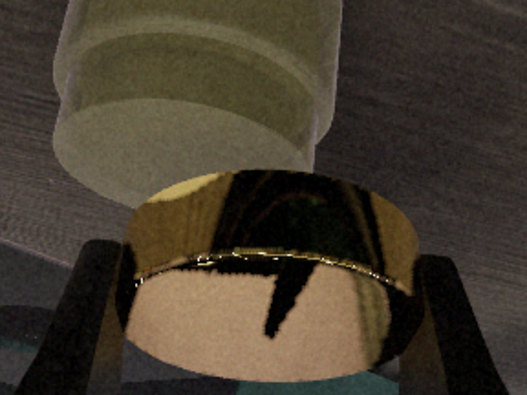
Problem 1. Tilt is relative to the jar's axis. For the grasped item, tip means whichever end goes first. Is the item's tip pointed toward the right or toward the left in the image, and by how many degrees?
Toward the left, 3°

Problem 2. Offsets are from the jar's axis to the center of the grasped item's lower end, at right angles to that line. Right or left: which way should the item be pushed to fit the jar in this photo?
It should be pushed to the left.

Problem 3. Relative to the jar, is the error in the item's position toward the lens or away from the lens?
Away from the lens

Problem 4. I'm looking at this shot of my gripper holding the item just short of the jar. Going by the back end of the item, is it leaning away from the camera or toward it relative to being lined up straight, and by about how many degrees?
Toward the camera, 9°

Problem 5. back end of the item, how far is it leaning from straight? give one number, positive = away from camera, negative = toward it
-9°

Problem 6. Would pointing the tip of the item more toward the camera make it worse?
No
